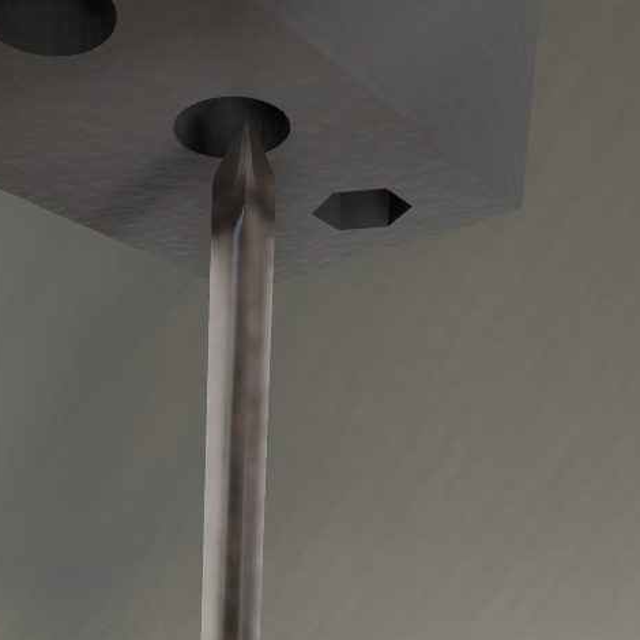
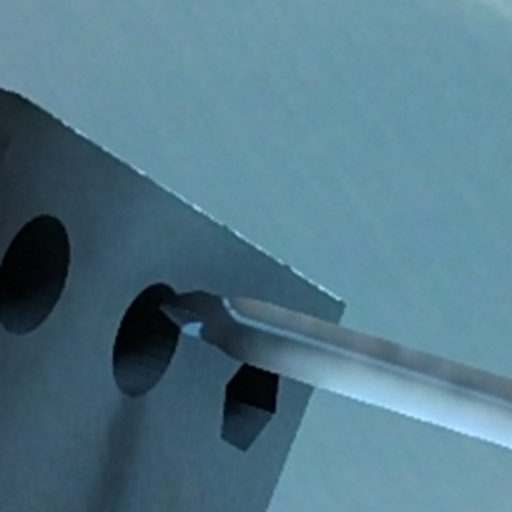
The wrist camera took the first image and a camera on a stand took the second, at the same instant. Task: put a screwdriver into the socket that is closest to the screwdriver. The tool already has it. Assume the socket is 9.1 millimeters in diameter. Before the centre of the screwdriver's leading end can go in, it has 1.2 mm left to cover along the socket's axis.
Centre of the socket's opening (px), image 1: [231, 129]
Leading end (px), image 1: [246, 125]
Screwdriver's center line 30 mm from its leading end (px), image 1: [233, 545]
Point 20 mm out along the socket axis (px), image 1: [223, 407]
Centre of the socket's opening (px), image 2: [147, 340]
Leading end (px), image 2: [163, 304]
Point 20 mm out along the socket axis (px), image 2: [364, 413]
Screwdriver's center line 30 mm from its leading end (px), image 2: [496, 408]
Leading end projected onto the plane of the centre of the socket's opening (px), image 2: [150, 299]
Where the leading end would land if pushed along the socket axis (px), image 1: [246, 107]
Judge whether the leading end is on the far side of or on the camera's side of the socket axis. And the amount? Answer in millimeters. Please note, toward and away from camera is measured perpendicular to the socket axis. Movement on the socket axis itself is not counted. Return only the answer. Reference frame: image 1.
Camera's side, 3.1 mm
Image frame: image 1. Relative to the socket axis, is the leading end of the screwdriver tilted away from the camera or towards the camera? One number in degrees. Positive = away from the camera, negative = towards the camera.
1
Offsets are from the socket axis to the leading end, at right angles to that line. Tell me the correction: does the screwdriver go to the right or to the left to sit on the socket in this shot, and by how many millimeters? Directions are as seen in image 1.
To the left, 1.1 millimeters
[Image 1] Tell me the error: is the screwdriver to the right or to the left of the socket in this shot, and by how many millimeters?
To the right, 1.1 millimeters
